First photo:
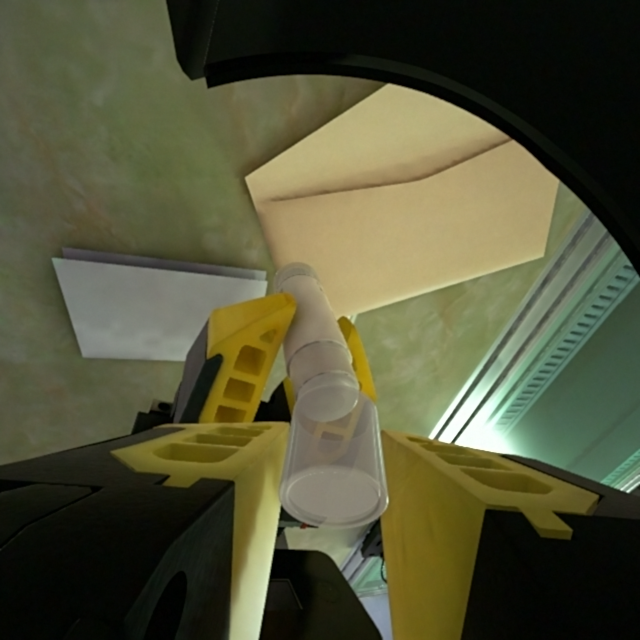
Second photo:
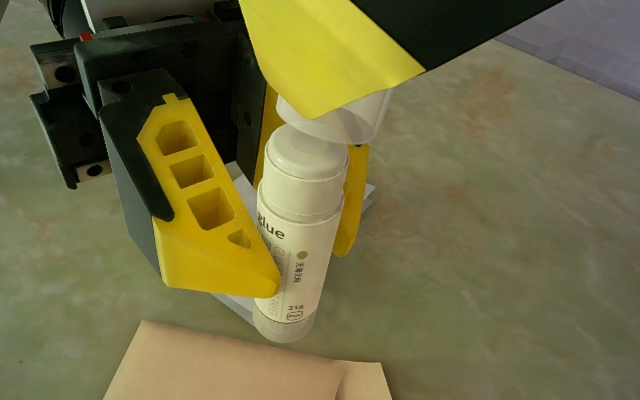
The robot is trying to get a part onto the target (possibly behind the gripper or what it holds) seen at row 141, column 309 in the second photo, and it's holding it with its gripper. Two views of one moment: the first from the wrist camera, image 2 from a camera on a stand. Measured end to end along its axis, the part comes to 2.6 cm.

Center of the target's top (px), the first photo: (330, 403)
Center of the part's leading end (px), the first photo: (335, 415)
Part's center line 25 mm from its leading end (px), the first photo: (332, 496)
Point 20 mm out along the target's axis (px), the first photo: (347, 457)
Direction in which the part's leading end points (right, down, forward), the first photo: [0.06, -0.52, 0.85]
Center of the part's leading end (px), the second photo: (327, 119)
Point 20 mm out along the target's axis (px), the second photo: (318, 71)
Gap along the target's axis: 7.9 mm
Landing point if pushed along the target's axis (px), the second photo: (322, 144)
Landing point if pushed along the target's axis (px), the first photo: (329, 396)
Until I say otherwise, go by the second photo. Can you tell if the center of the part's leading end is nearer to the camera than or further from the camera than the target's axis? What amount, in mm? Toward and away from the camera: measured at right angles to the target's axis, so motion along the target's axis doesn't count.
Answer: Nearer, 0.5 mm
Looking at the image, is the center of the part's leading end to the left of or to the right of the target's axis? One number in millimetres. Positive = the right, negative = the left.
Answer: 3.6
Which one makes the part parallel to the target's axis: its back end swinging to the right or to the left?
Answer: Left
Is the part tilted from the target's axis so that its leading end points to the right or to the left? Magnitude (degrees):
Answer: Left, 6 degrees
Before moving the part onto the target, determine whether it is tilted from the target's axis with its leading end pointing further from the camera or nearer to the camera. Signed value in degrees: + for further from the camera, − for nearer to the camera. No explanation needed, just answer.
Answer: -14
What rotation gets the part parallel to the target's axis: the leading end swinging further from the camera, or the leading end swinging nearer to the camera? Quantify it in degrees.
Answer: Further, 14 degrees
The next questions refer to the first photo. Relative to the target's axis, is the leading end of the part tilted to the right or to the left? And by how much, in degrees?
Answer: Right, 15 degrees
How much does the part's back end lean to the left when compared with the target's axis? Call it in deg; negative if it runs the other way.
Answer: 15
